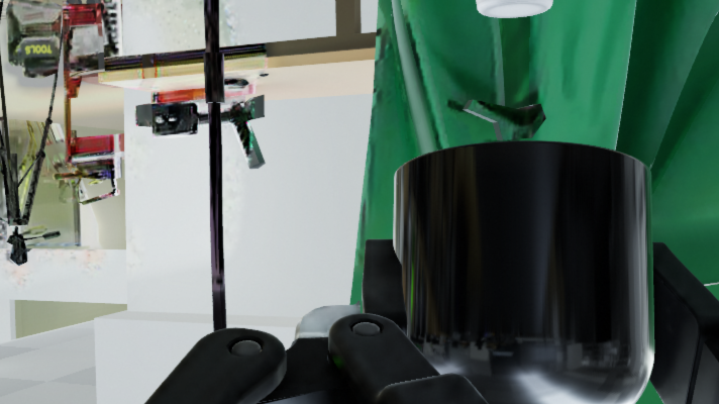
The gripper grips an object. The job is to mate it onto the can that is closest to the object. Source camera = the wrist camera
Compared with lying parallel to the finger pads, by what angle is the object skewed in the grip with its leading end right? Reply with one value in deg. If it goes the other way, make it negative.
2

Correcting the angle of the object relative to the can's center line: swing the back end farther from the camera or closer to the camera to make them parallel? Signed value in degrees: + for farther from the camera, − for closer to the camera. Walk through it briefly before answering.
If it were straight, the object would be seen about 89° from end-on
It's seen about 74° from end-on
Its back end leans 89 - 74 = 15° closer to the camera, so its leading end points farther from the camera
Final answer: 15

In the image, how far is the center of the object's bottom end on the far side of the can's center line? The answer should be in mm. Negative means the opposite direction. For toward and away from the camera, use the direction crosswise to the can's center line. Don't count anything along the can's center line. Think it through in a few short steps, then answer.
Leading end at x=518, y=180, can at x=514, y=10
Gap along the axis ≈ 35.5 mm
Pushed straight on, it lands at x=516, y=13
Its miss has a component of 3.0 px farther from the camera
Scale that way ≈ 1.07 px/mm
Offset = 3.0 / 1.07 = 2.8 mm
Final answer: 2.8
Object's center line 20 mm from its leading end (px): x=518, y=272
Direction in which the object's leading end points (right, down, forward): [0.05, -0.97, 0.22]
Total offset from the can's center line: 2.9 mm
